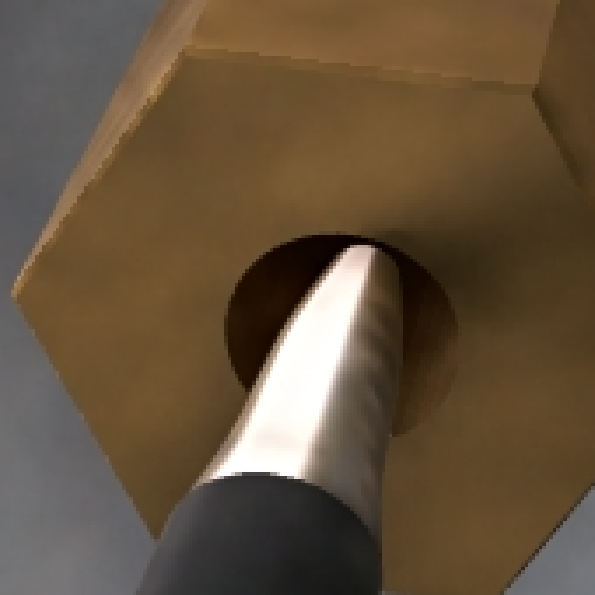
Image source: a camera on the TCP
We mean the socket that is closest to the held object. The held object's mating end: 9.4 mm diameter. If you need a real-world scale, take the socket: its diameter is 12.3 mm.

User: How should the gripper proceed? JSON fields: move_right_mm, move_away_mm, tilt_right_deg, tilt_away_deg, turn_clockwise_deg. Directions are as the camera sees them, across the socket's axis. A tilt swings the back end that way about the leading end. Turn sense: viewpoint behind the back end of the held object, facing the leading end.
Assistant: {"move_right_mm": -0.1, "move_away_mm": 4.9, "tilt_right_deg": 0, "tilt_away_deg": -6, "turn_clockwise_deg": 0}
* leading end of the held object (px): (366, 271)
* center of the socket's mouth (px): (342, 340)
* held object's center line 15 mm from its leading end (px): (309, 447)
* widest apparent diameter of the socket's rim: 239 px
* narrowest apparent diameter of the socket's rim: 206 px
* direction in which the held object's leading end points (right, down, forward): [0.18, -0.50, 0.85]
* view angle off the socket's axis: 30.3 deg
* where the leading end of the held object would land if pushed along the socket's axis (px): (369, 261)
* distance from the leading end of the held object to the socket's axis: 5 mm
